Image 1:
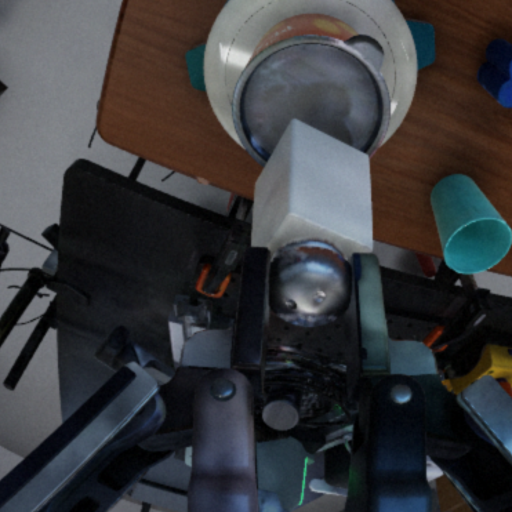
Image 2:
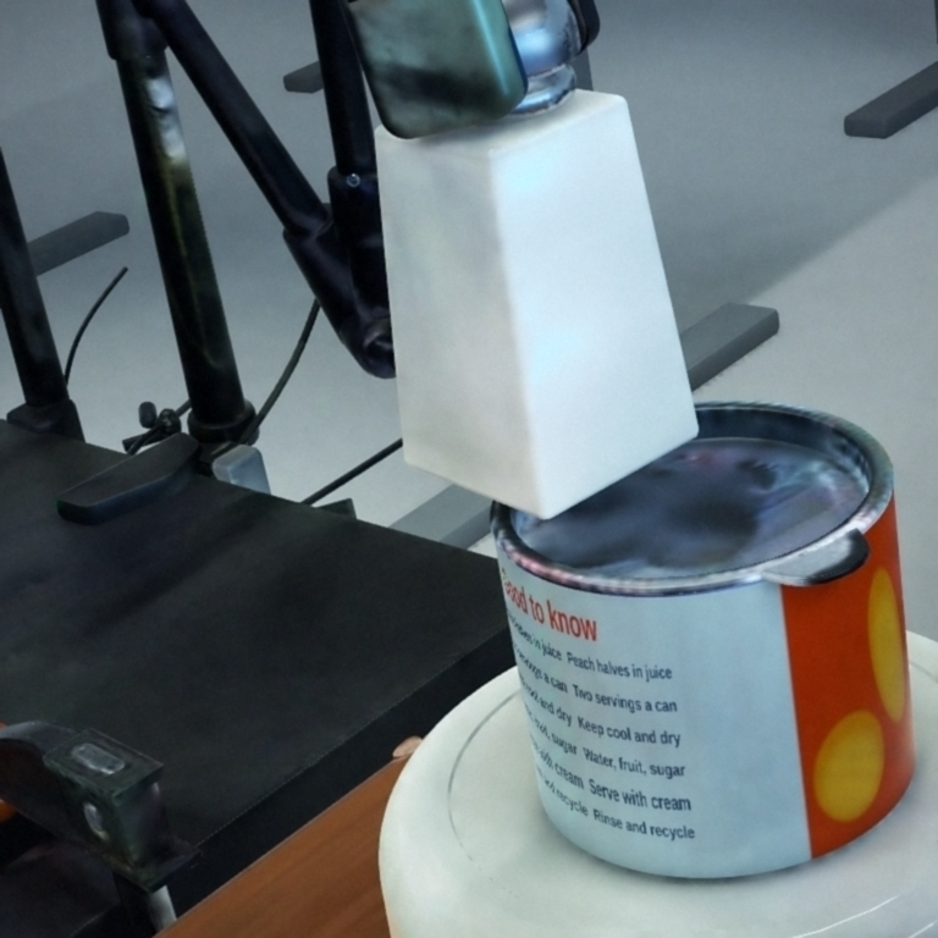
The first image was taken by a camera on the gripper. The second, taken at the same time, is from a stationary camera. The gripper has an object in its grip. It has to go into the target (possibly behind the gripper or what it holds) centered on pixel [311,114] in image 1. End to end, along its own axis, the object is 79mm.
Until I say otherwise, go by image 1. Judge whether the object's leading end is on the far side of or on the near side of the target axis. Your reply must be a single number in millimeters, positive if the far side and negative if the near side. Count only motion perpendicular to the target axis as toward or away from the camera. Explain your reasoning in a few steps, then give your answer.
Image 1: leading end at (311, 169), target at (311, 114)
Image 2: leading end at (551, 451), target at (688, 485)
Let g be the gap along the axis, d the offset away from image 1's camera, and s the offset to the right in image 1
s ≈ 0.5 mm
In image 1 it looks 22.9 mm out along the axis: 0.39 g + 0.92 d = 22.9
In image 2 it looks 8.4 mm out along the axis: 0.89 g + 0.15 d - 0.43 s = 8.4
Solving: g = 5.9 mm, d = 22.4 mm
=> 22.4
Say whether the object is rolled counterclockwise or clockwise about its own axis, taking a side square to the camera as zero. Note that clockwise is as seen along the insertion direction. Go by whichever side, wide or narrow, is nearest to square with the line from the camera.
clockwise
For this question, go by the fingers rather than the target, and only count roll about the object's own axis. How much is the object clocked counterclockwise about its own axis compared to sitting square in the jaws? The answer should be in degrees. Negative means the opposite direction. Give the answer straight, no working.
-24
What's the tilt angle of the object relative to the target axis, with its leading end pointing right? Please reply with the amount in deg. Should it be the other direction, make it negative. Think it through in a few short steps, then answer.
Leading end at (311, 169)
50 mm back along its center line: (310, 245)
If it were straight, that would be at (309, 249)
The difference has a component of 1.0 px right
At about 3.22 px/mm, that's 1.0 / 3.22 = 0.3 mm
Its back end leans asin(0.3 / 50) = 0° that way
=> 0
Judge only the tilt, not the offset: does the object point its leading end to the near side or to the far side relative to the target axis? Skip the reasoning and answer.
far side
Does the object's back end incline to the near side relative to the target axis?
yes
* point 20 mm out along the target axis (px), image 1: (310, 135)
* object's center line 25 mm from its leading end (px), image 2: (532, 310)
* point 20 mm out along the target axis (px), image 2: (673, 372)
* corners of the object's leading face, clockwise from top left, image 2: (401, 466), (556, 387), (704, 436), (546, 524)
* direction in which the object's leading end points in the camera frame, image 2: [0.14, 0.88, 0.44]
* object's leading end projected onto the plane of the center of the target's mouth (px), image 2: (556, 483)
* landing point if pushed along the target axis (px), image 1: (311, 162)
